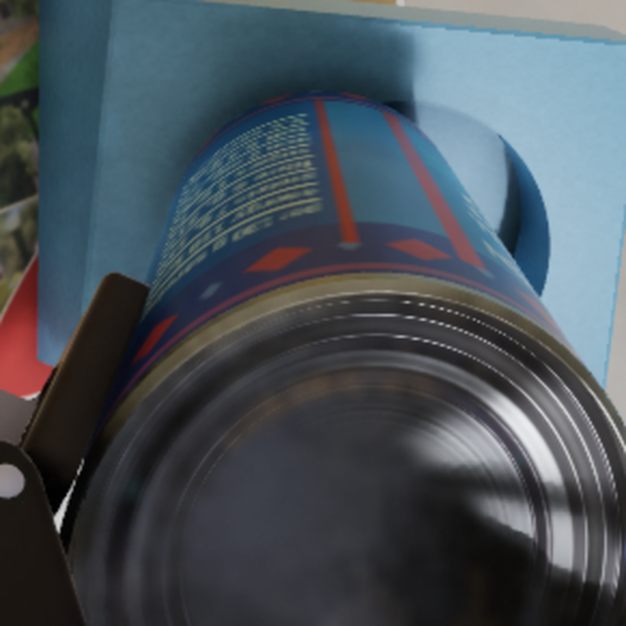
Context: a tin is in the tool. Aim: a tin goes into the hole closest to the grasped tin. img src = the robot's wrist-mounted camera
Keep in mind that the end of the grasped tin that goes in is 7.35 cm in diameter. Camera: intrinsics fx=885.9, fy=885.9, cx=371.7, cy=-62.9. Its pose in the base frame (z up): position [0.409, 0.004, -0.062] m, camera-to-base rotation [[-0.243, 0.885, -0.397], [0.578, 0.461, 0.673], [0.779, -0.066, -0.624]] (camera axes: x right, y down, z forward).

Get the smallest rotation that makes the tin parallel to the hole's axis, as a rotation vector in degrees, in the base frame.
[-1, 0, 1]
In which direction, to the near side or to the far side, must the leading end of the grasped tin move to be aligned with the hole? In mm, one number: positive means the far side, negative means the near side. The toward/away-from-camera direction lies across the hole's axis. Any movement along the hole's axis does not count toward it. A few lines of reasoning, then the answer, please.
Leading end at (317, 236), hole at (400, 254)
Gap along the axis ≈ 0.9 mm
Pushed straight in, it lands at (317, 235)
Its miss has a component of 42.2 px to the near side
Scale that way ≈ 3.88 px/mm
Offset = 42.2 / 3.88 = 10.9 mm
=> 10.9
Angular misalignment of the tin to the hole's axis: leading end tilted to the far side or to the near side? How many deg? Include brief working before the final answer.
If it were straight, the tin would be seen about 22° from end-on
It's seen about 21° from end-on
Its rear end leans 22 - 21 = 1° to the near side, so its leading end points to the far side
=> far side, 1 deg
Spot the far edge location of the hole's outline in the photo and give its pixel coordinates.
(438, 397)
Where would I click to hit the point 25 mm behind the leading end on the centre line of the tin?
(323, 279)
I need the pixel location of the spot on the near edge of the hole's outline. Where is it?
(361, 107)
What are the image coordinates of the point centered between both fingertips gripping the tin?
(336, 396)
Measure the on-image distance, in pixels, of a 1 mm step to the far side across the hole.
3.9
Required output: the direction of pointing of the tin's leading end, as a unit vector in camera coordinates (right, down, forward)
[-0.11, -0.04, 0.99]
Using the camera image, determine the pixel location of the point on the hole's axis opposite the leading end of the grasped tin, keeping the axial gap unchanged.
(400, 255)
